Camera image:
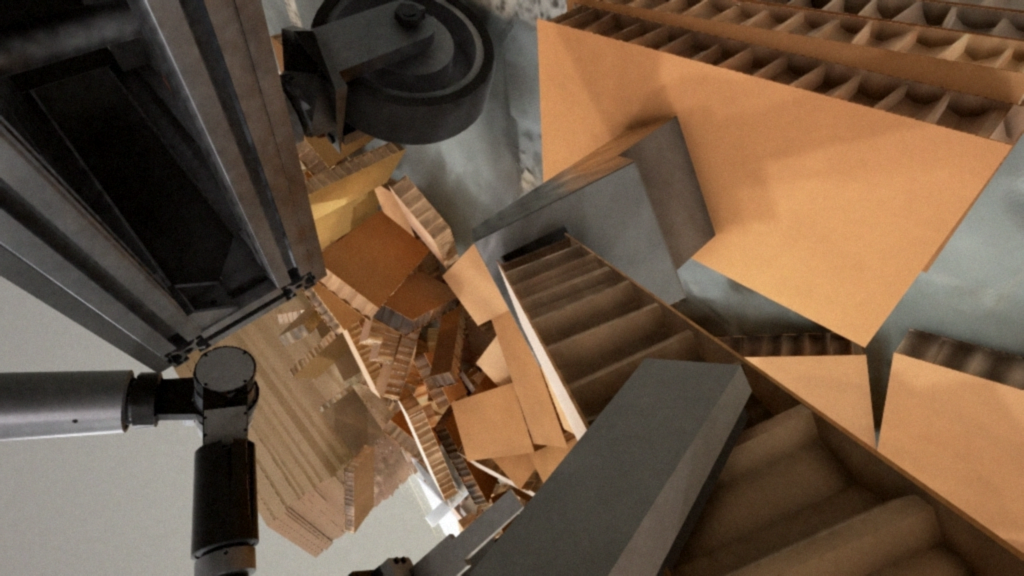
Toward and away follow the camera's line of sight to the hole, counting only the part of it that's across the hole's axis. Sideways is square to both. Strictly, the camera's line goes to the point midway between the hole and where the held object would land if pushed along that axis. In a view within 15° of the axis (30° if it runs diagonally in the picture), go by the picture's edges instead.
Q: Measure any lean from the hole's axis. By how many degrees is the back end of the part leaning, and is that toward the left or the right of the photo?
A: 4°, toward the right.

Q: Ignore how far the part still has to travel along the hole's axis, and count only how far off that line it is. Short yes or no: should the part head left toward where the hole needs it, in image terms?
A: No

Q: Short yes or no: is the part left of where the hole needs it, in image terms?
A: Yes

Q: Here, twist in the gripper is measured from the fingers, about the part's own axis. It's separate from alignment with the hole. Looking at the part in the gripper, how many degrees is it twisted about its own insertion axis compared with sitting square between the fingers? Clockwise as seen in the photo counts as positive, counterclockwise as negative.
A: 9°

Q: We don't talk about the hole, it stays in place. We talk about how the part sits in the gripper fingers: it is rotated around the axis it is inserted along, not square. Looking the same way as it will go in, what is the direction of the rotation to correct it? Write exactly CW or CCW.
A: CCW

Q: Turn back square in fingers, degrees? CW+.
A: -9°

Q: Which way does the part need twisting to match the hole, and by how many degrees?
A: Counterclockwise, 6°

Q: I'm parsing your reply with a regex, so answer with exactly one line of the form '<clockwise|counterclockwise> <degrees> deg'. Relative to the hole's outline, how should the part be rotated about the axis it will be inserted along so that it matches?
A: counterclockwise 6 deg
